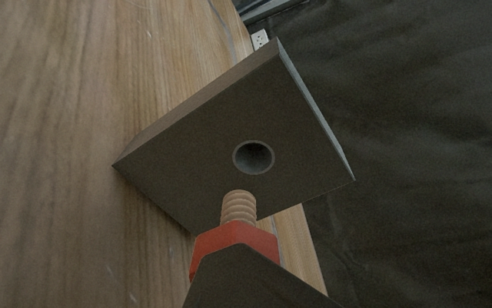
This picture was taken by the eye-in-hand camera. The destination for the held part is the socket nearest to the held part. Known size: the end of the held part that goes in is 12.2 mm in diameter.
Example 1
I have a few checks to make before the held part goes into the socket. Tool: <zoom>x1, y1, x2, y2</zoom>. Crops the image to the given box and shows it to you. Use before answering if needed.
<zoom>150, 80, 330, 260</zoom>
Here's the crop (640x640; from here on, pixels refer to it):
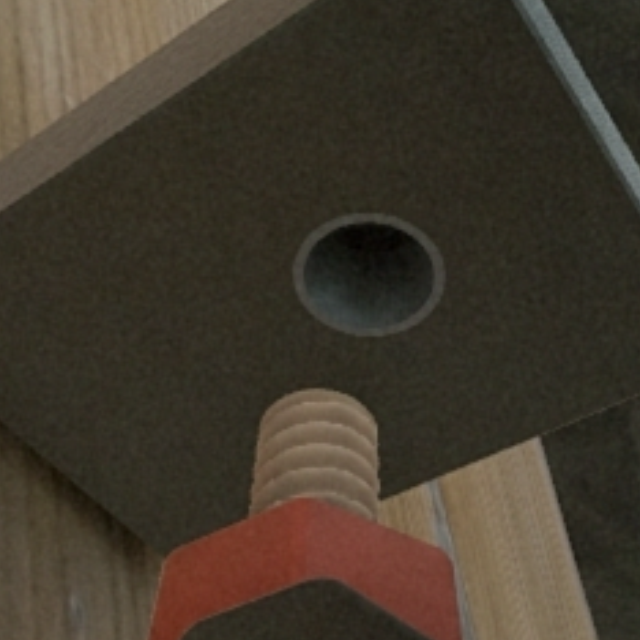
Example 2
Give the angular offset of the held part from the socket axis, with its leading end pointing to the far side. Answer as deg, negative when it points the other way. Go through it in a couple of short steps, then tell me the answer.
If it were straight, the held part would be seen about 45° from end-on
It's seen about 42° from end-on
Its back end leans 45 - 42 = 3° to the near side, so its leading end points to the far side
So: 3
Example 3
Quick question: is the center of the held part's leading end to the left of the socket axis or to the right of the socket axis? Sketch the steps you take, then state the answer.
Leading end at [318, 428], socket at [368, 277]
Gap along the axis ≈ 33.2 mm
Pushed straight in, it lands at [338, 248]
Its miss has a component of 32.8 px left
Scale that way ≈ 7.45 px/mm
Offset = 32.8 / 7.45 = 4.4 mm
So: left
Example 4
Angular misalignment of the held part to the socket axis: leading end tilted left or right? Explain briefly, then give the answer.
Leading end at [318, 428]
10 mm back along its center line: [315, 500]
If it were straight, that would be at [310, 504]
The difference has a component of 4.9 px right
At about 10.57 px/mm, that's 4.9 / 10.57 = 0.5 mm
Its back end leans asin(0.5 / 10) = 3° that way, so its leading end points left
So: left
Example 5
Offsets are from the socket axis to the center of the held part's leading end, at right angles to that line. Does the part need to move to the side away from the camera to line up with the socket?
Yes
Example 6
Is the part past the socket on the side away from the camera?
No
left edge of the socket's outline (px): [303, 272]
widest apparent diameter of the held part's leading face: 118 px
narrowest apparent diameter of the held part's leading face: 88 px
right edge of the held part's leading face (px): [377, 431]
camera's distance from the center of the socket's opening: 12.6 cm
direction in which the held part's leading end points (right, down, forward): [0.01, -0.53, 0.85]
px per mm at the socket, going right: 7.4
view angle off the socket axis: 36 deg
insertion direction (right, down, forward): [0.06, -0.57, 0.82]
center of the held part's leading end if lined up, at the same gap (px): [357, 460]
